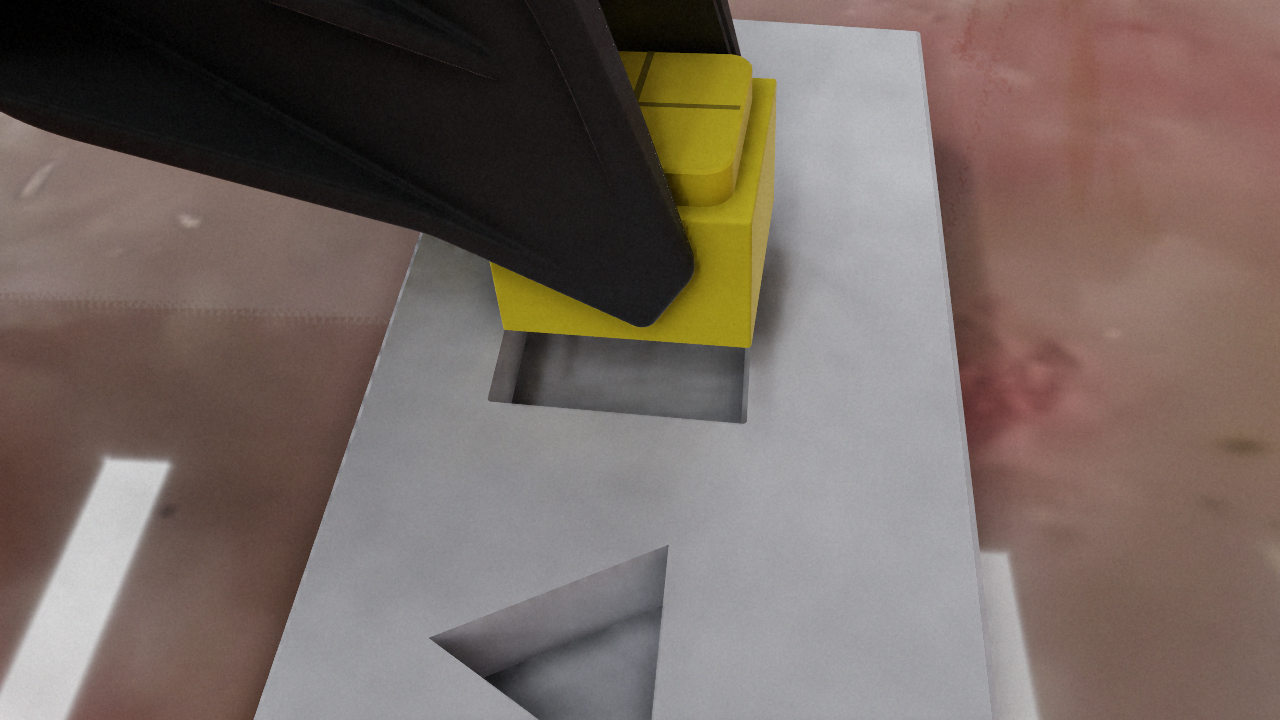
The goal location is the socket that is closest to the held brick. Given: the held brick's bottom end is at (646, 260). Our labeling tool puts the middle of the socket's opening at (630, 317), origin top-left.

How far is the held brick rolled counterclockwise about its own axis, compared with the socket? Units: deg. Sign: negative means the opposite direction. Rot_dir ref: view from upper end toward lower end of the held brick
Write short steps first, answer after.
Across its lower end, its midline runs from (533, 253) to (763, 267)
Matched to the socket, that would run from (531, 258) to (764, 262)
So it's rolled about 4° clockwise
Answer: -4
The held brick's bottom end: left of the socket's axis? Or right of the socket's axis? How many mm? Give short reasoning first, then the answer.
Lower end at (646, 260), socket at (630, 317)
Gap along the axis ≈ 6.5 mm
Pushed straight in, it lands at (645, 293)
Its miss has a component of 15.2 px right
Scale that way ≈ 7.2 px/mm
Offset = 15.2 / 7.2 = 2.1 mm
Answer: 2.1 mm right
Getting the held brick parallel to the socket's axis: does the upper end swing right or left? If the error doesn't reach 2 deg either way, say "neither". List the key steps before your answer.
Lower end at (646, 260)
10 mm back along its center line: (641, 199)
If it were straight, that would be at (647, 204)
The difference has a component of 6.0 px left
At about 7.75 px/mm, that's 6.0 / 7.75 = 0.8 mm
Its upper end leans asin(0.8 / 10) = 5° that way, so its lower end points right
Answer: right
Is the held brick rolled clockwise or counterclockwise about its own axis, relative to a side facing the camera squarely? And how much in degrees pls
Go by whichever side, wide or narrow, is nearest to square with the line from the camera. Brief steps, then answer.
Across its lower end, its midline runs from (533, 253) to (763, 267)
Square to the camera, that would run from (529, 269) to (763, 250)
So it's rolled about 13° clockwise
Answer: 13 deg clockwise
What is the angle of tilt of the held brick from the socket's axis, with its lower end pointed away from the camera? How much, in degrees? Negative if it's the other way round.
-6
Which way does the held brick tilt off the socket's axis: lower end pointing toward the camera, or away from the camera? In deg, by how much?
6 deg toward
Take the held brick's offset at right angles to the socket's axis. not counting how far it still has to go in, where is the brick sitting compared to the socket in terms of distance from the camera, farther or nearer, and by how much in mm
farther, 4.5 mm
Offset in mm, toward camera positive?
-4.5 mm
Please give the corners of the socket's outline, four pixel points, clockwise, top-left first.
(530, 225), (755, 243), (746, 424), (486, 401)
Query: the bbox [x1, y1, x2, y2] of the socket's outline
[486, 225, 755, 424]
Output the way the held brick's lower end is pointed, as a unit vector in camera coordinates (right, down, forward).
[0.07, 0.72, 0.69]
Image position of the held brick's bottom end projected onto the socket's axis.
(630, 283)
